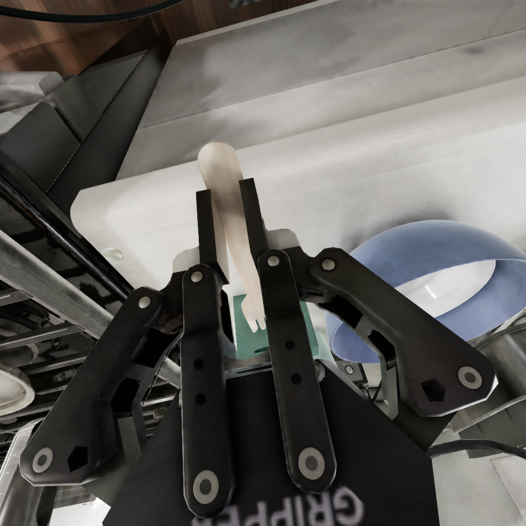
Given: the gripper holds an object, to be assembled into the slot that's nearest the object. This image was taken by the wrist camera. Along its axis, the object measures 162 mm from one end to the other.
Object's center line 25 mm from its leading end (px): x=263, y=314
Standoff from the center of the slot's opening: 16 mm
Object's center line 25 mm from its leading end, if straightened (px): x=263, y=314
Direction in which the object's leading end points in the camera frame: [0.15, 0.64, 0.75]
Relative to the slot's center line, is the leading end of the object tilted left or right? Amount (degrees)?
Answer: 0 degrees
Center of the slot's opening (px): x=269, y=348
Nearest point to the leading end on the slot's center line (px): x=267, y=340
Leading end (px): x=267, y=328
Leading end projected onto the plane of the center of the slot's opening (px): x=270, y=336
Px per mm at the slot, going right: 1.1
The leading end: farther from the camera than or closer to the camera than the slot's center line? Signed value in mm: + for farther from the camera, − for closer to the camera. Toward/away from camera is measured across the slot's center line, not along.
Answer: +10
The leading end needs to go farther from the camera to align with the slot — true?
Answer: No
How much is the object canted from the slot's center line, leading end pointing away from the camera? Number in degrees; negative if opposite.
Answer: 0
